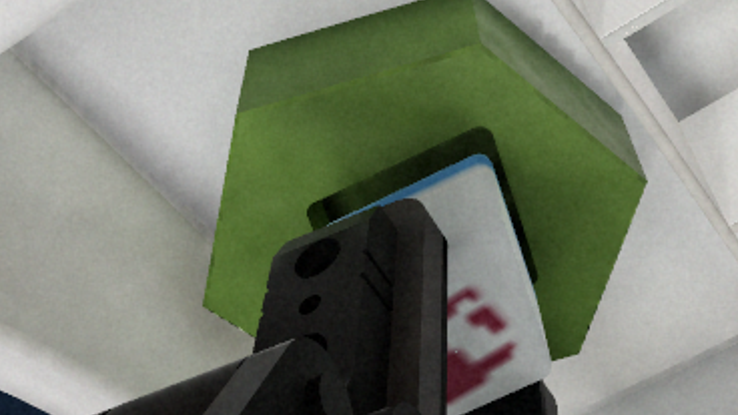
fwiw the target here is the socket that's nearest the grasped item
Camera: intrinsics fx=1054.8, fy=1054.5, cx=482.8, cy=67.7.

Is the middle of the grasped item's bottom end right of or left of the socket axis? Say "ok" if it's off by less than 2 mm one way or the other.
ok
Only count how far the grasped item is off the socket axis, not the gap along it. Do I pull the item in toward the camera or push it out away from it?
Pull it in toward the camera, 2.0 mm.
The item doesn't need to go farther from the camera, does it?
No, it doesn't.
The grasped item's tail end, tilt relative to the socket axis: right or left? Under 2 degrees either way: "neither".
neither
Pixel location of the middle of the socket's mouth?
x=422, y=247
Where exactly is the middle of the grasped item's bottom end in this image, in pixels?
x=425, y=262
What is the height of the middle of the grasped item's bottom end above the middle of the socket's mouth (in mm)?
1.4
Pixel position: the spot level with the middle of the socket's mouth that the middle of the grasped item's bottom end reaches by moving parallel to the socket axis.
x=424, y=257
